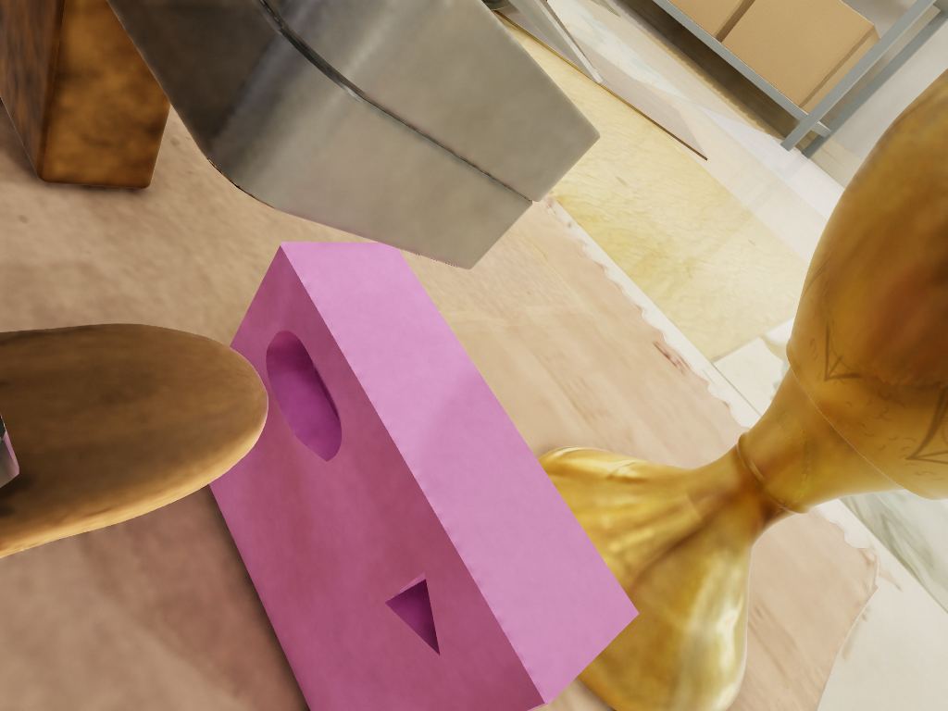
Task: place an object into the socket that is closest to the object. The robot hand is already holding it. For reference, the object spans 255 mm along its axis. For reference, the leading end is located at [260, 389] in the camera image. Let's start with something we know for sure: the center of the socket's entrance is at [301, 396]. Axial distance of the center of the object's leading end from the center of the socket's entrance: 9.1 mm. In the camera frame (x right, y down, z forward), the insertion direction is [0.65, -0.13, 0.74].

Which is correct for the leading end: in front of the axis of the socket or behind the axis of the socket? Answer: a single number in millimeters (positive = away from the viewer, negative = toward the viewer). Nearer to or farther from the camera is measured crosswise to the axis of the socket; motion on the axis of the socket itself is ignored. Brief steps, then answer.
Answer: Leading end at [260, 389], socket at [301, 396]
Gap along the axis ≈ 9.1 mm
Pushed straight in, it lands at [297, 382]
Its miss has a component of 1.3 px away from the viewer
Scale that way ≈ 2.4 px/mm
Offset = 1.3 / 2.4 = 0.5 mm
Final answer: +0.5
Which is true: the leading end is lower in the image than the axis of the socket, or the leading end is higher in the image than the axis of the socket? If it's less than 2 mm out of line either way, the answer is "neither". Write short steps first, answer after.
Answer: Leading end at [260, 389], socket at [301, 396]
Gap along the axis ≈ 9.1 mm
Pushed straight in, it lands at [297, 382]
Its miss has a component of 14.9 px toward the top of the picture
Scale that way ≈ 4.4 px/mm
Offset = 14.9 / 4.4 = 3.4 mm
Final answer: Higher
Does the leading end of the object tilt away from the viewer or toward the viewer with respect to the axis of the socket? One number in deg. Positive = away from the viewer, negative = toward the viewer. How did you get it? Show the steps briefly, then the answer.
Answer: Leading end at [260, 389]
30 mm back along its center line: [107, 420]
If it were straight, that would be at [107, 418]
The difference has a component of 0.3 px away from the viewer
At about 1.84 px/mm, that's 0.3 / 1.84 = 0.2 mm
Its tail end leans asin(0.2 / 30) = 0° that way
Final answer: 0
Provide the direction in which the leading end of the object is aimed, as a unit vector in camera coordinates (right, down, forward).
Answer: [0.66, -0.14, 0.74]
